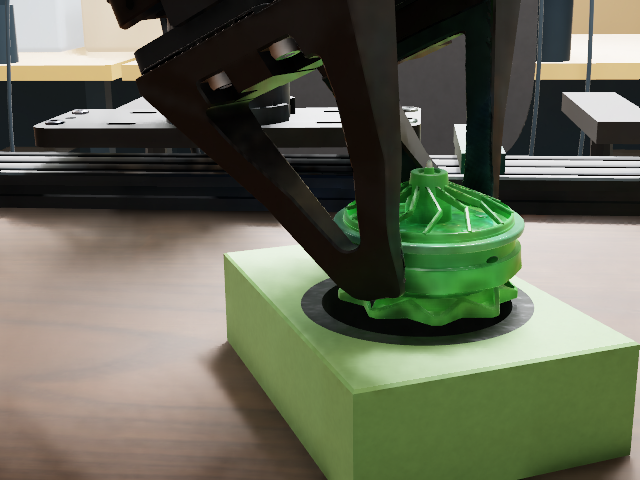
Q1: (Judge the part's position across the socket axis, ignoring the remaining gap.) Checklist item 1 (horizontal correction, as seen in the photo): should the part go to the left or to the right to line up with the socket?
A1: Left

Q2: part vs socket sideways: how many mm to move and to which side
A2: 2.7 mm, left

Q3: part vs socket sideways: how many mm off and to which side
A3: 2.7 mm, right
